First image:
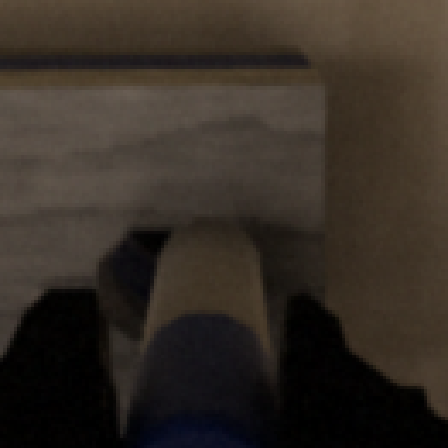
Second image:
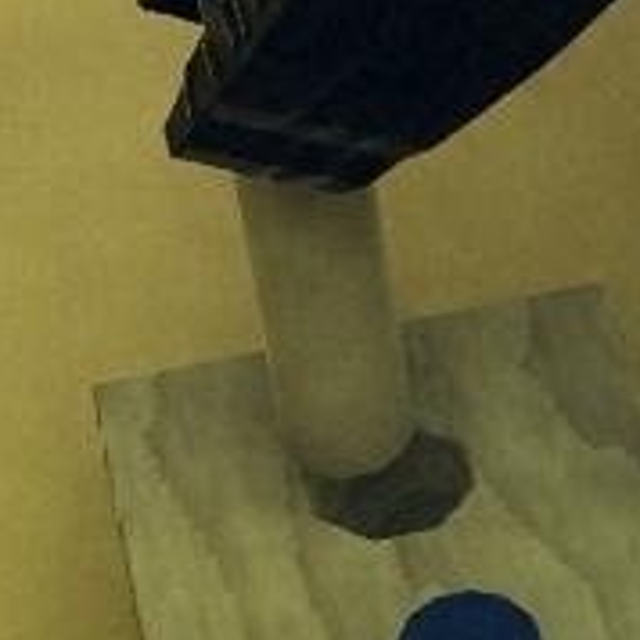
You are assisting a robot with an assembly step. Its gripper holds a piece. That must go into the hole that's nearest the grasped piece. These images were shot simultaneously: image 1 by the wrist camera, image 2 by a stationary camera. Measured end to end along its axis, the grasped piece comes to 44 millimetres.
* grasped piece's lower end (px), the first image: [209, 265]
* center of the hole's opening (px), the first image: [158, 285]
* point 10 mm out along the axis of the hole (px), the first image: [152, 324]
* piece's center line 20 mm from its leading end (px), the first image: [206, 340]
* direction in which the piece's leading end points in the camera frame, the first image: [-0.02, -0.16, 0.99]
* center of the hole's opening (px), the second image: [390, 477]
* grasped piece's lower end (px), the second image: [348, 434]
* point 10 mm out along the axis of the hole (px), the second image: [374, 366]
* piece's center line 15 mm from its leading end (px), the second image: [319, 268]
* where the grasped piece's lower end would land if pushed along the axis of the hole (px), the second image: [348, 436]
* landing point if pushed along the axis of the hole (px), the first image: [209, 264]
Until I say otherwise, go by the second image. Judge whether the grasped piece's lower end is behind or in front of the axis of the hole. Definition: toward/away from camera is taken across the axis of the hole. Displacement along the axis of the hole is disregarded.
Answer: behind
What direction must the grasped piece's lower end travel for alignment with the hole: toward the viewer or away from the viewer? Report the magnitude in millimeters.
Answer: toward, 4 mm
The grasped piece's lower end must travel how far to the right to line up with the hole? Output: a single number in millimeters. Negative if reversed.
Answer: +2
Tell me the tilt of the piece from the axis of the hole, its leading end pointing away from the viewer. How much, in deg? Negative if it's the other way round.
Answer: +1
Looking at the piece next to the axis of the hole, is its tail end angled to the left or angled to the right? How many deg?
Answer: left, 1°
